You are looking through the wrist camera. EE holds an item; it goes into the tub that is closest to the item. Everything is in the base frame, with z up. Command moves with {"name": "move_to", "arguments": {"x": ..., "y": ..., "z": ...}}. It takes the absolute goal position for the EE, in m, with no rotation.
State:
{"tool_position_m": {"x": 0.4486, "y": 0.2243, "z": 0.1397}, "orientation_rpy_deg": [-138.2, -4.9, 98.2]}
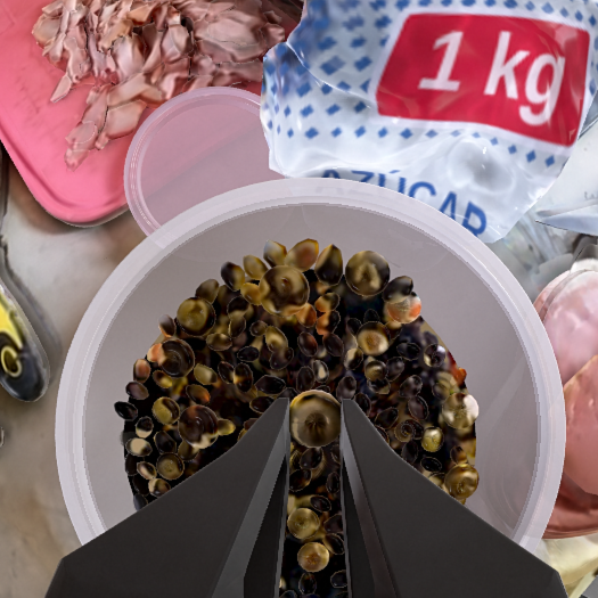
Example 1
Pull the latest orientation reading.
[-138.2, -4.9, 98.2]
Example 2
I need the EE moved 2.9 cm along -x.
{"name": "move_to", "arguments": {"x": 0.4196, "y": 0.2243, "z": 0.1397}}
